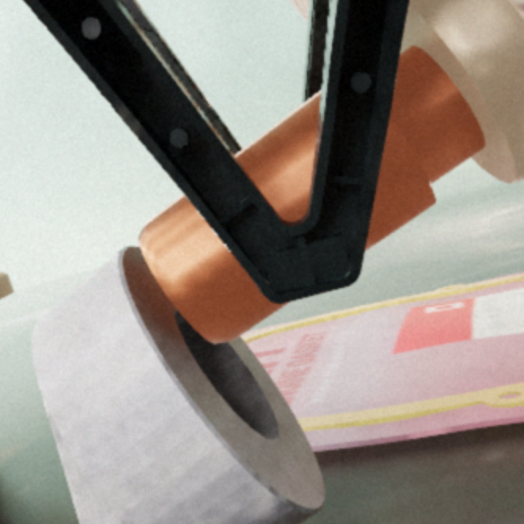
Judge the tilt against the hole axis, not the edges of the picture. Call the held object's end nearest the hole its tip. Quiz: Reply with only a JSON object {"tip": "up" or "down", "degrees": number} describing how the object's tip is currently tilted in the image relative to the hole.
{"tip": "up", "degrees": 3}
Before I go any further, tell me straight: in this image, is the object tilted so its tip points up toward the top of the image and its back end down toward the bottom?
Yes
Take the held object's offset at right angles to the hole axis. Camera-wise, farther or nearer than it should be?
Nearer
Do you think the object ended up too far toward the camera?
Yes
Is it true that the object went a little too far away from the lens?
No
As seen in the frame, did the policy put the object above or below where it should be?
Above
